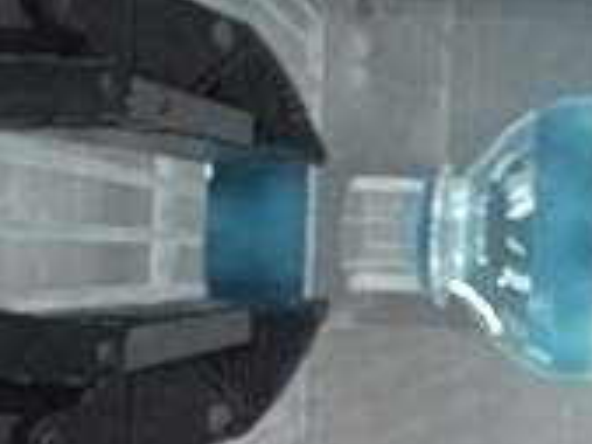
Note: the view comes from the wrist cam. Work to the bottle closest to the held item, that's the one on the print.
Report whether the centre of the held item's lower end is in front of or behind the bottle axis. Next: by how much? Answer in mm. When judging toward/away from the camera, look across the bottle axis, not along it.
Unclear from this view: somewhere between 10 mm in front and 6 mm behind. I'd look again from closer, or from another side.

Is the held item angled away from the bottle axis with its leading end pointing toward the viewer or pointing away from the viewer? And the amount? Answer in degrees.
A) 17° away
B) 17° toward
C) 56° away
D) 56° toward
A

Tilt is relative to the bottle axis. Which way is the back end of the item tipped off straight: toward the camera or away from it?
The back end is tipped toward the camera.
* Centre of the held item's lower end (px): [306, 231]
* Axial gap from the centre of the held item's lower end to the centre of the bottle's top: 10 mm
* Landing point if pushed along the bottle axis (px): [350, 233]
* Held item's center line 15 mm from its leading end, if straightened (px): [239, 229]
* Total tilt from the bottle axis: 17°
